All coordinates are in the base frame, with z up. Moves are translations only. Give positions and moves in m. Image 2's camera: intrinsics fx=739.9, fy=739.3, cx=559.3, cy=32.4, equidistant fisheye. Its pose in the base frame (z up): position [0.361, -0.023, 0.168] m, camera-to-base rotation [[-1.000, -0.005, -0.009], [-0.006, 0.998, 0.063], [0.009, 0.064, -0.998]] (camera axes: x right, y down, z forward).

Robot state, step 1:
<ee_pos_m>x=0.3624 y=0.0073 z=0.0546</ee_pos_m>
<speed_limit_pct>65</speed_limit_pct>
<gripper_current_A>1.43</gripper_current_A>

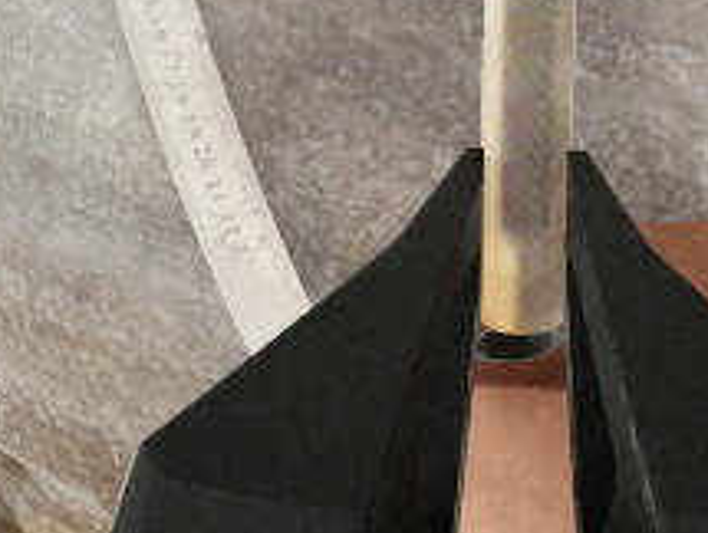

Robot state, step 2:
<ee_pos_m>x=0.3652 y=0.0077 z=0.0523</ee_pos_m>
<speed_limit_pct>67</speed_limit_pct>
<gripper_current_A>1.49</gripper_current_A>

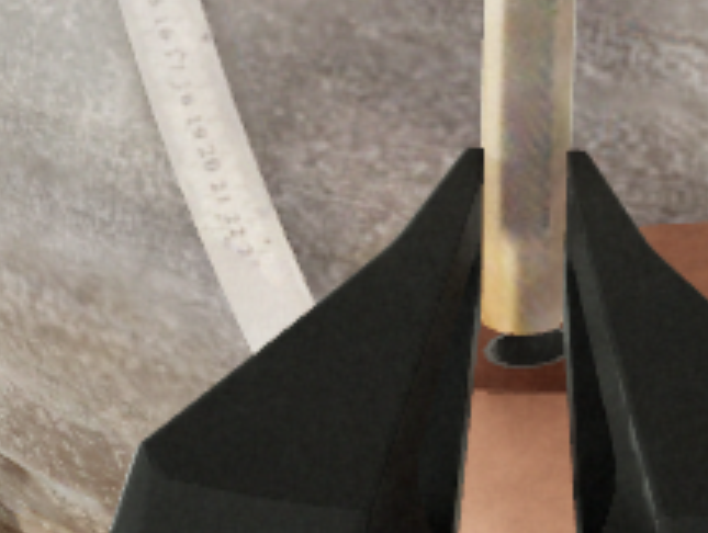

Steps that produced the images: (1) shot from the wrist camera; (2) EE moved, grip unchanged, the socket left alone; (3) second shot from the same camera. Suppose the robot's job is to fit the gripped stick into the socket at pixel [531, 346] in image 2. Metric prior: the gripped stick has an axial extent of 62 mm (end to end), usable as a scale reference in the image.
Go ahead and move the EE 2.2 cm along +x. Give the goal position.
x=0.3872 y=0.0077 z=0.0523
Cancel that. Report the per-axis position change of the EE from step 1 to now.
x=0.0028 y=0.0004 z=-0.0023
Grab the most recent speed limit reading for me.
67%
